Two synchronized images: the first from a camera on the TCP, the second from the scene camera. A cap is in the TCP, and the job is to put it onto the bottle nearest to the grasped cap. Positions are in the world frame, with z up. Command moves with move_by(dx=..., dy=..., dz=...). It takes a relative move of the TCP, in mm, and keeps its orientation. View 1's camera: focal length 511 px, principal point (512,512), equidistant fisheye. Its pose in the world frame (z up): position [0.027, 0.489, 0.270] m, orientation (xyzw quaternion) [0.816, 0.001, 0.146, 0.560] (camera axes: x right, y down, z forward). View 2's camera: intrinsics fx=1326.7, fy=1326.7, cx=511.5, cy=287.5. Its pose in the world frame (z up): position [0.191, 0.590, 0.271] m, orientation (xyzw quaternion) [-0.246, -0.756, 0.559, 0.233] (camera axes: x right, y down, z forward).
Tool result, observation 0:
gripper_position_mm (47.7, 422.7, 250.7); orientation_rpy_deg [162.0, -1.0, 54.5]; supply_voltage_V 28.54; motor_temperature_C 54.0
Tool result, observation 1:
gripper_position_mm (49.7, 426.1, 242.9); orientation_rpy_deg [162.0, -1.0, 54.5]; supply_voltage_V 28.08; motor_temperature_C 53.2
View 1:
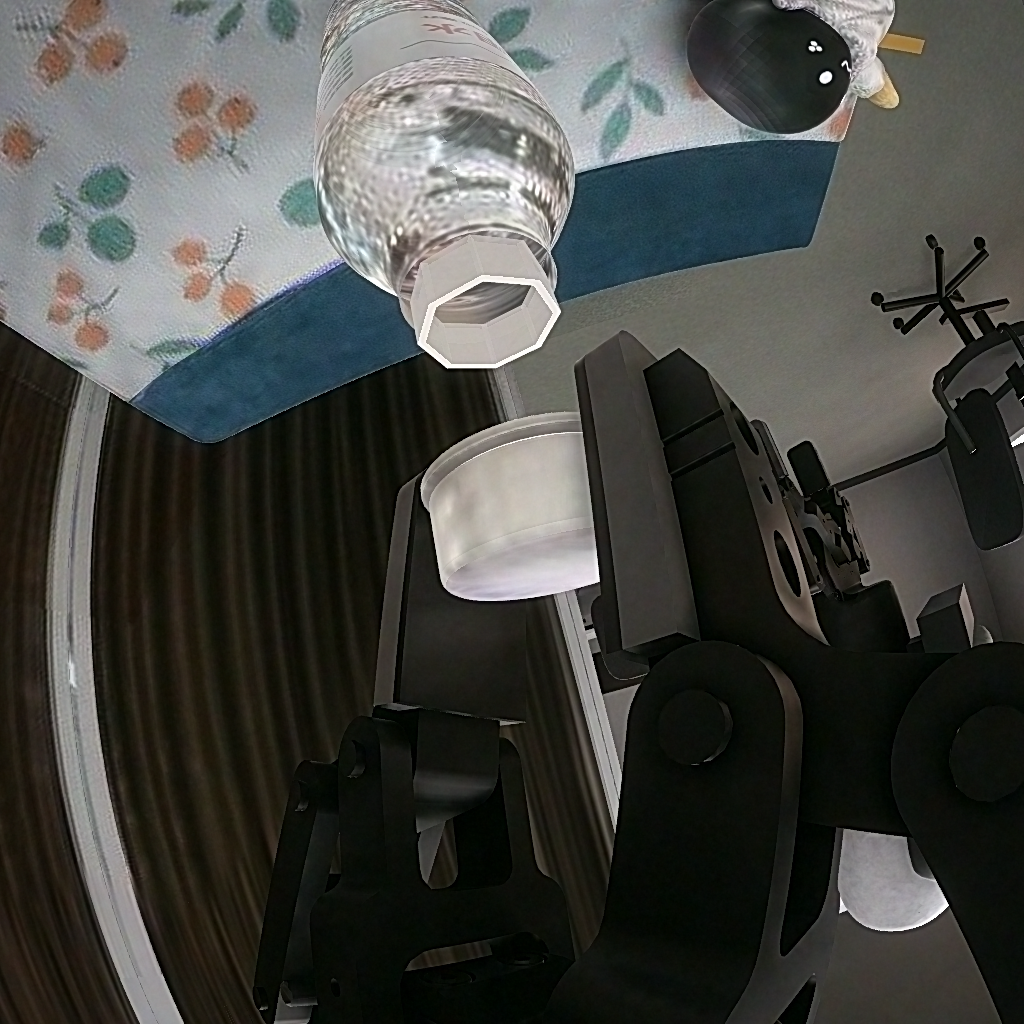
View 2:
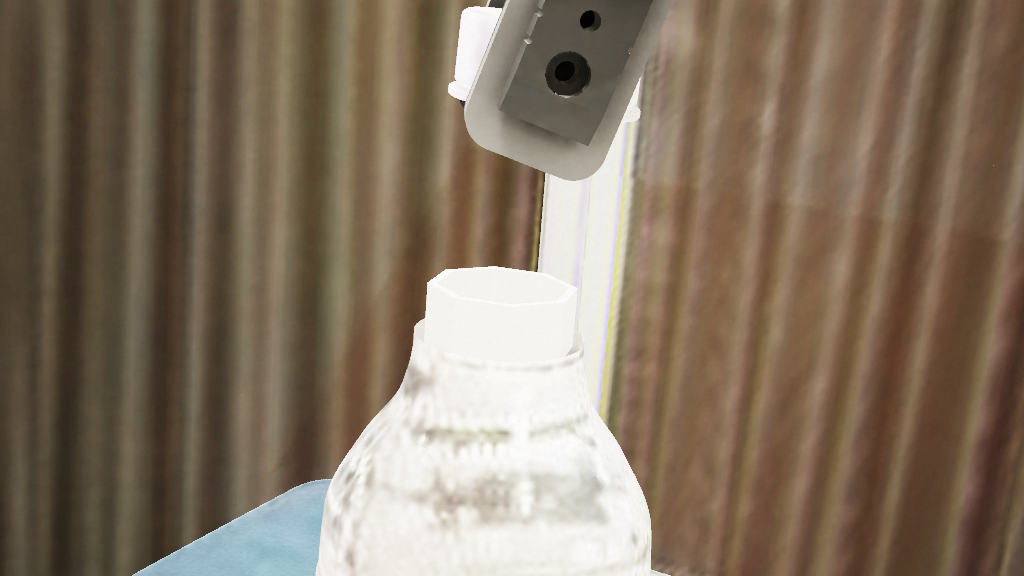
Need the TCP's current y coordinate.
426.1
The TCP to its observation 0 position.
move_by(dx=-2.0, dy=-3.4, dz=7.8)
